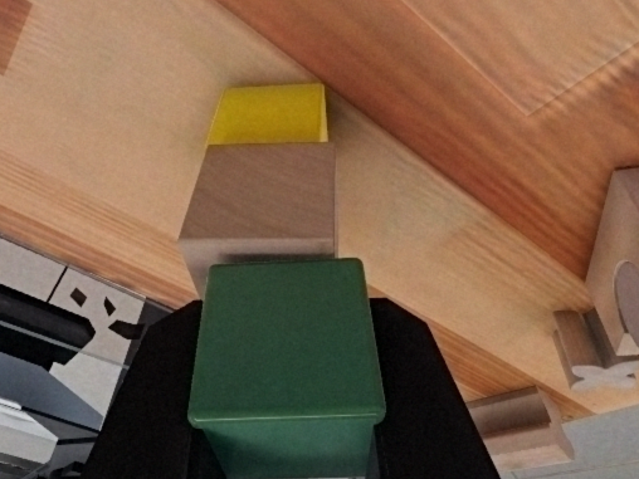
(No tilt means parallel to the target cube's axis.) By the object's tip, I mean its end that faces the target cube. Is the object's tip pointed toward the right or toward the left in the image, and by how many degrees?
Toward the left, 5°
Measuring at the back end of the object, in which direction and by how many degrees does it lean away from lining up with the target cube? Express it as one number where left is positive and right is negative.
-5°
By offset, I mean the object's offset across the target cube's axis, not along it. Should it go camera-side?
Yes.
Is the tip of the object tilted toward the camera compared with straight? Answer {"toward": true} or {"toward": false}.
{"toward": false}
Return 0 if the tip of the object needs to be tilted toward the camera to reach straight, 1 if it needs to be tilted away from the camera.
0
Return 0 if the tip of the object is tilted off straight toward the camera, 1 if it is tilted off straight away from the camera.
1
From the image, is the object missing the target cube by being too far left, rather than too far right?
No
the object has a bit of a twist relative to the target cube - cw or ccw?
cw
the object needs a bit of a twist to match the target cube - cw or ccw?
ccw
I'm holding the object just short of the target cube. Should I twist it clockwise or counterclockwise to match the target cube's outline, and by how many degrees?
Counterclockwise, 2 degrees.
